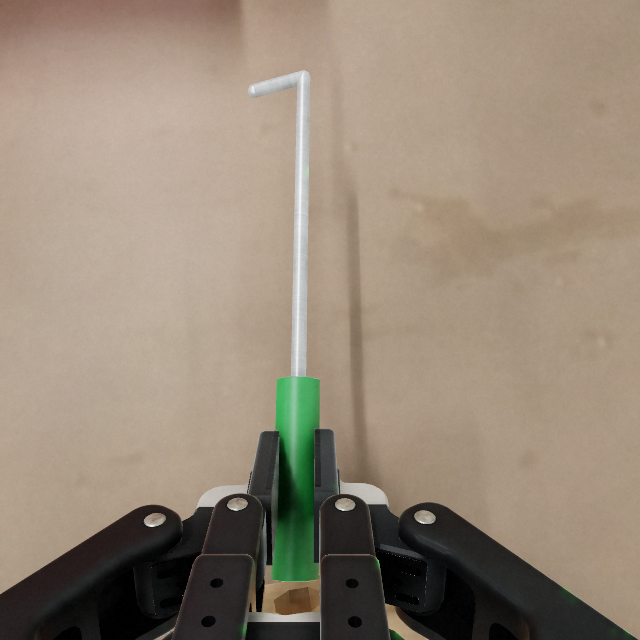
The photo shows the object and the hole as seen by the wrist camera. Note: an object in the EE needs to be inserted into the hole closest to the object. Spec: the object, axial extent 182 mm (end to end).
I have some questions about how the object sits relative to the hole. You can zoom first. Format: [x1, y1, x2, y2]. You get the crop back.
[150, 380, 410, 640]
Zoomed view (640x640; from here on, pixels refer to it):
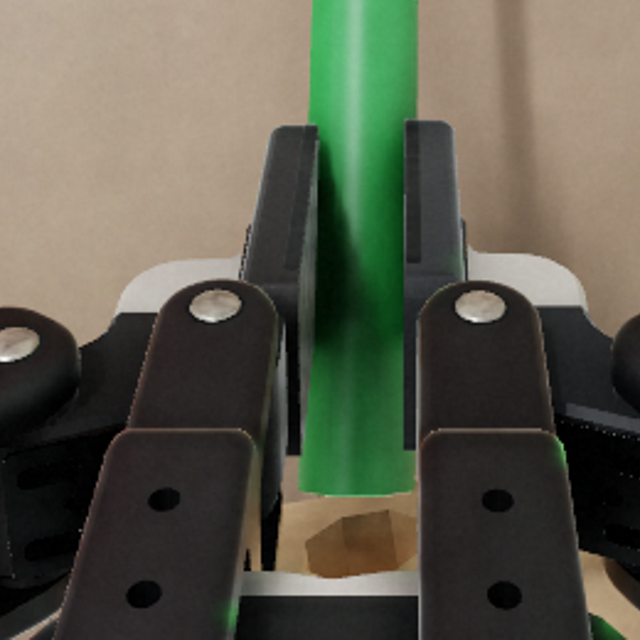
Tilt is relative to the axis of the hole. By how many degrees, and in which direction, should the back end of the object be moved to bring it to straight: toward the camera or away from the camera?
18°, toward the camera
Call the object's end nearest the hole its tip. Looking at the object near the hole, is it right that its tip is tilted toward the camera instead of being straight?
Yes
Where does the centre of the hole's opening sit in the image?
x=364, y=544
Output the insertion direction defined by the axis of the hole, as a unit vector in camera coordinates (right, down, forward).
[0.16, 0.99, 0.03]
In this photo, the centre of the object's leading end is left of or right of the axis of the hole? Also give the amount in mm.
0 mm
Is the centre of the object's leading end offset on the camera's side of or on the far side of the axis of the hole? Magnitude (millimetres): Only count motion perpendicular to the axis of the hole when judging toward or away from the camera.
Camera's side, 4 mm
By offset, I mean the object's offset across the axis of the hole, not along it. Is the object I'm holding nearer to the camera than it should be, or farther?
It's nearer than it should be.
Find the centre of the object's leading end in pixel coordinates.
x=356, y=488
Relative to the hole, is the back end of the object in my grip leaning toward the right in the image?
Yes
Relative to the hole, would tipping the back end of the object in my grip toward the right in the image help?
No
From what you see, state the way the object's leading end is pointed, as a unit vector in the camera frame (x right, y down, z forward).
[-0.01, 0.96, -0.29]
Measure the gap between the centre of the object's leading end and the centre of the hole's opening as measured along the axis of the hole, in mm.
9 mm
